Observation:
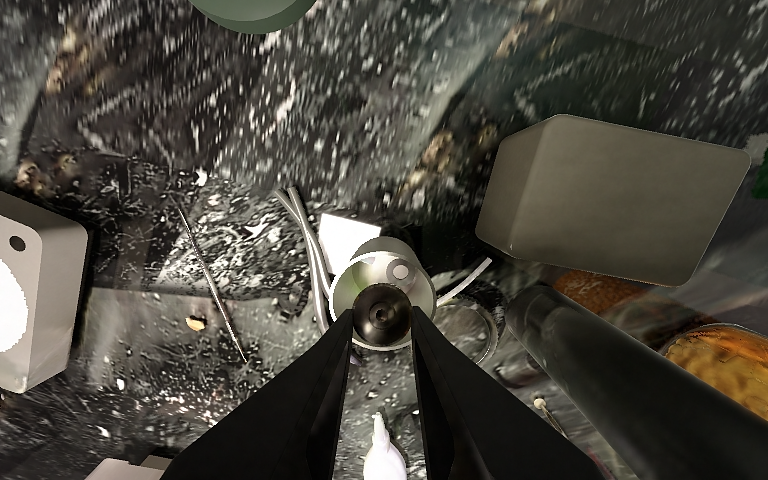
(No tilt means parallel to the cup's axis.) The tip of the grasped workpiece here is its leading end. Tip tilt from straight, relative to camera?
19° away from the camera.
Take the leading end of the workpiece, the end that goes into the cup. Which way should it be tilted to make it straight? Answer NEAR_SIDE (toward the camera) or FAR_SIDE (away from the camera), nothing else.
NEAR_SIDE
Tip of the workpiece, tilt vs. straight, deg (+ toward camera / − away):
-19°
